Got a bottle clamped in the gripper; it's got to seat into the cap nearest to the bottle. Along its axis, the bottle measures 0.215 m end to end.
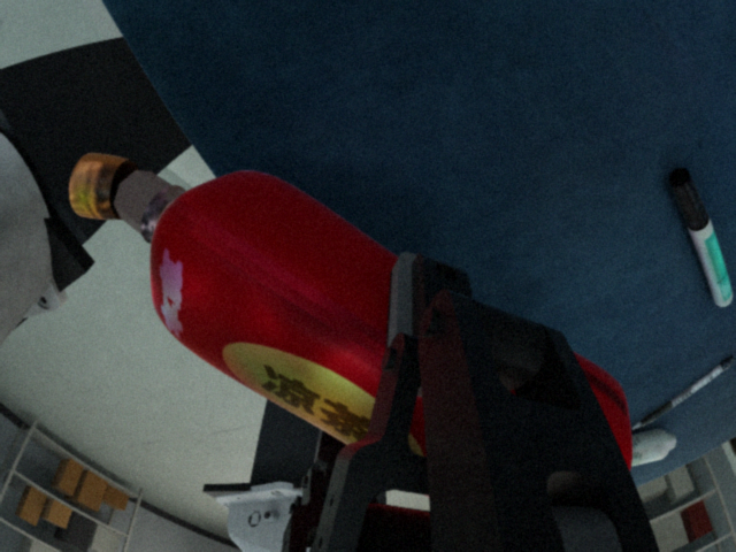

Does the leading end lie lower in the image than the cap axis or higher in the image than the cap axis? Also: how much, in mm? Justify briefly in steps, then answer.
Leading end at (135, 194), cap at (125, 189)
Gap along the axis ≈ 6.3 mm
Pushed straight in, it lands at (124, 192)
Its miss has a component of 3.1 px toward the bottom of the picture
Scale that way ≈ 2.2 px/mm
Offset = 3.1 / 2.2 = 1.4 mm
Answer: 1.4 mm lower

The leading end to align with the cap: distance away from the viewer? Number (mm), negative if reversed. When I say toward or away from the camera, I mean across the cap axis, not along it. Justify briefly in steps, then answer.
Leading end at (135, 194), cap at (125, 189)
Gap along the axis ≈ 6.3 mm
Pushed straight in, it lands at (124, 192)
Its miss has a component of 0.8 px toward the viewer
Scale that way ≈ 1.08 px/mm
Offset = 0.8 / 1.08 = 0.7 mm
Answer: 0.7

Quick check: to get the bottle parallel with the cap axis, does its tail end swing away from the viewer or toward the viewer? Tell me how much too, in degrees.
17° away

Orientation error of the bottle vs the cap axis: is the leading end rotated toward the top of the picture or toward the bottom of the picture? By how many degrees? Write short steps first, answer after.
Leading end at (135, 194)
50 mm back along its center line: (209, 247)
If it were straight, that would be at (236, 210)
The difference has a component of 38.9 px toward the bottom of the picture
At about 2.47 px/mm, that's 38.9 / 2.47 = 15.7 mm
Its tail end leans asin(15.7 / 50) = 18° that way, so its leading end points toward the top of the picture
Answer: 18° up
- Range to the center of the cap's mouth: 18.6 cm
